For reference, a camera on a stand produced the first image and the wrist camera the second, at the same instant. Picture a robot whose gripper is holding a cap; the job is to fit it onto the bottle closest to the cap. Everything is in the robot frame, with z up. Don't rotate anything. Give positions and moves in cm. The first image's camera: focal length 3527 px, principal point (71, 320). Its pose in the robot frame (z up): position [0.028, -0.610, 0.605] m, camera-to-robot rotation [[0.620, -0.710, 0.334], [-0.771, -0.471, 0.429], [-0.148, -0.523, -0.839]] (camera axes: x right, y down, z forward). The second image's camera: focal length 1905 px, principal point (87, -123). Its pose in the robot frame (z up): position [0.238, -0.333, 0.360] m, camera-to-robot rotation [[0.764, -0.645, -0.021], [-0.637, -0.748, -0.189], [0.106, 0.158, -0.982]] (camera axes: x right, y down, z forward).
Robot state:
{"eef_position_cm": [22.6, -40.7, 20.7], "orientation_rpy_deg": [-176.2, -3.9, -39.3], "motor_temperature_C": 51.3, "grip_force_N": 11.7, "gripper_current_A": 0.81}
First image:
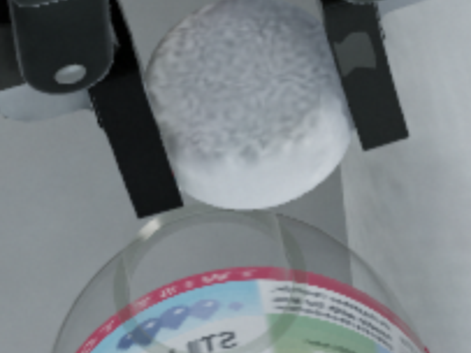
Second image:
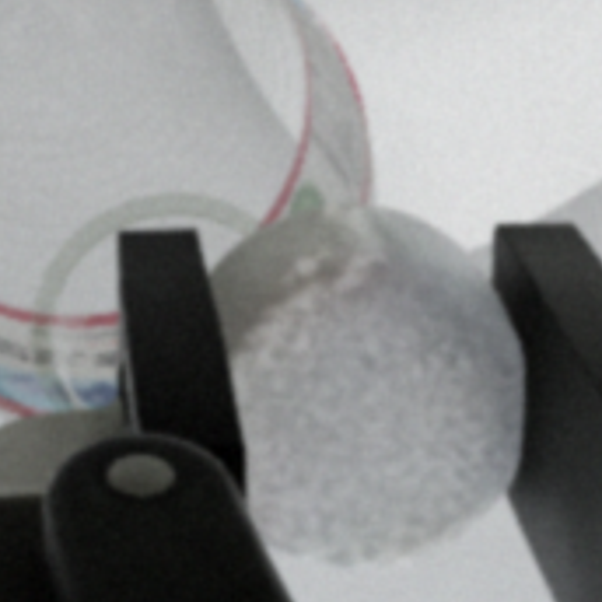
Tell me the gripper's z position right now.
20.7
